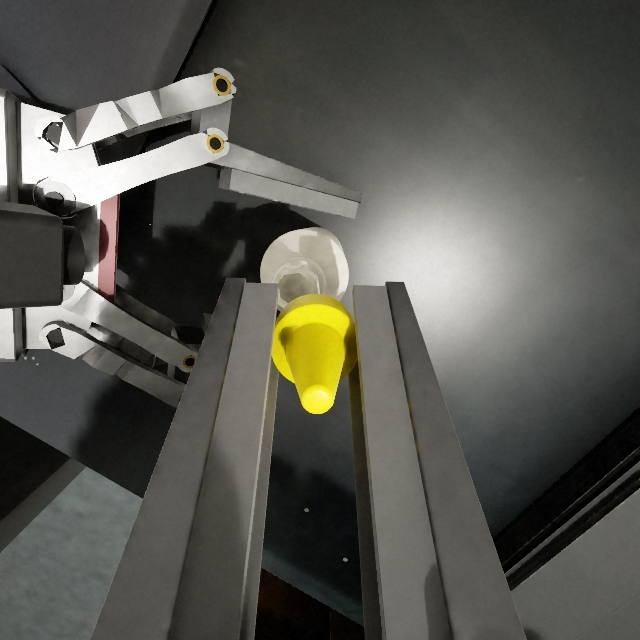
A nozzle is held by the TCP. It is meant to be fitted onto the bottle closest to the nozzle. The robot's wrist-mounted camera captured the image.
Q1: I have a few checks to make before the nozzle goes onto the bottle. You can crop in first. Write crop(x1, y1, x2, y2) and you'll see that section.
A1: crop(200, 210, 410, 420)
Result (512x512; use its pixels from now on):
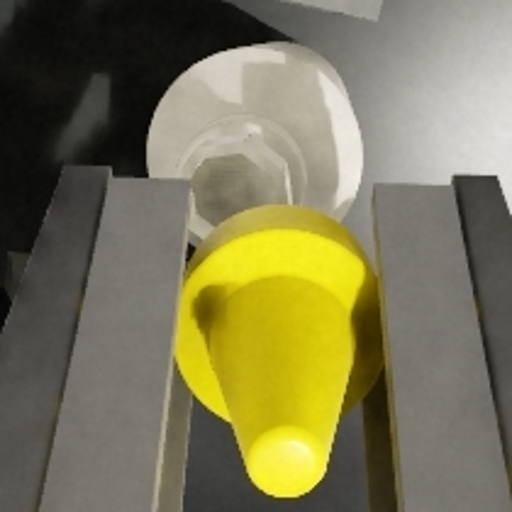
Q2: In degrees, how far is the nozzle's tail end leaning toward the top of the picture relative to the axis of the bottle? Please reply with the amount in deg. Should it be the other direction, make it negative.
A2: -1
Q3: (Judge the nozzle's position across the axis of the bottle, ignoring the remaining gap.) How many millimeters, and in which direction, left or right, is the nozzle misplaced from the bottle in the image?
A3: 7.2 mm, right
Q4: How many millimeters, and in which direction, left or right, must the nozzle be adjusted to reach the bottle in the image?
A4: 7.2 mm, left
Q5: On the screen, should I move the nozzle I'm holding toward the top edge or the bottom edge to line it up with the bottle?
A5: top
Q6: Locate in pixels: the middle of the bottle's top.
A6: (229, 202)
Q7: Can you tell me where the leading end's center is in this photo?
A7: (280, 297)
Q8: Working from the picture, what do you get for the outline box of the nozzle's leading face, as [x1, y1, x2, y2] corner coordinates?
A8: [183, 202, 376, 385]
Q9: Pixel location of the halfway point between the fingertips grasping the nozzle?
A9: (280, 259)
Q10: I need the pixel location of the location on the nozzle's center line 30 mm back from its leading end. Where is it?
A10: (285, 437)
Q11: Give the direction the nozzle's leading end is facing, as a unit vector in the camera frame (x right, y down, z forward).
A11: [-0.03, -0.29, 0.96]
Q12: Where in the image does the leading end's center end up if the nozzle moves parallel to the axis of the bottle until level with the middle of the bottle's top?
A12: (287, 249)
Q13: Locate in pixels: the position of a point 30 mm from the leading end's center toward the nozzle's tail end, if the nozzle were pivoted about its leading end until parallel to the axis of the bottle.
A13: (258, 431)
